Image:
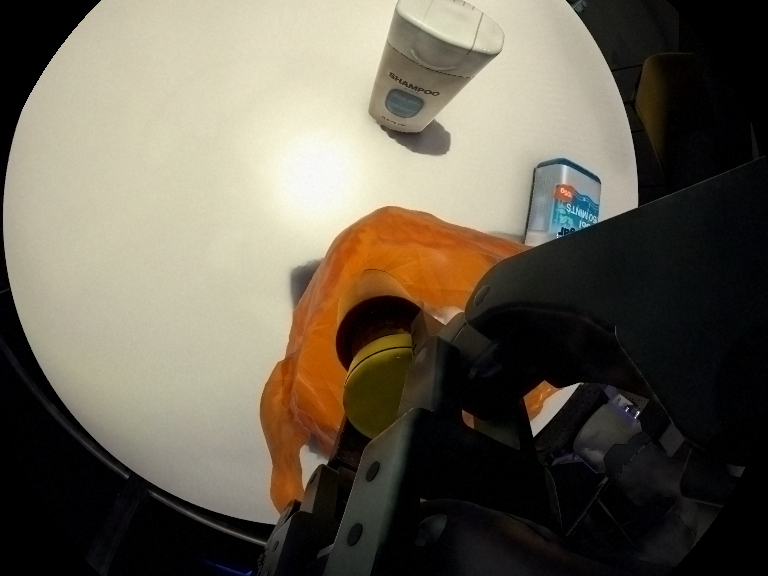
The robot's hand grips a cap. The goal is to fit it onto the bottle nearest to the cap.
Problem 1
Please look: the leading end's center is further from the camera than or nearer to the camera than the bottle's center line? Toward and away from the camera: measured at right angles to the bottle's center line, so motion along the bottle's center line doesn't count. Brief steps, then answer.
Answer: Leading end at [400, 382], bottle at [394, 368]
Gap along the axis ≈ 13.6 mm
Pushed straight on, it lands at [394, 364]
Its miss has a component of 4.0 px nearer to the camera
Scale that way ≈ 2.02 px/mm
Offset = 4.0 / 2.02 = 2.0 mm
Answer: nearer
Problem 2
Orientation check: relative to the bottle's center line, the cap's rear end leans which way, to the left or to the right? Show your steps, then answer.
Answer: Leading end at [400, 382]
10 mm back along its center line: [402, 398]
If it were straight, that would be at [406, 397]
The difference has a component of 4.0 px to the left
At about 2.93 px/mm, that's 4.0 / 2.93 = 1.4 mm
Its rear end leans asin(1.4 / 10) = 8° that way, so its leading end points to the right
Answer: left
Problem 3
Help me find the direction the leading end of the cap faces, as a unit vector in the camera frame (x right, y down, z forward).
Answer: [0.00, -0.25, 0.97]
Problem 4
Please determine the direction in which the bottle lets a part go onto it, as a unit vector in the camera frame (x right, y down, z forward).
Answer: [-0.14, -0.23, 0.96]
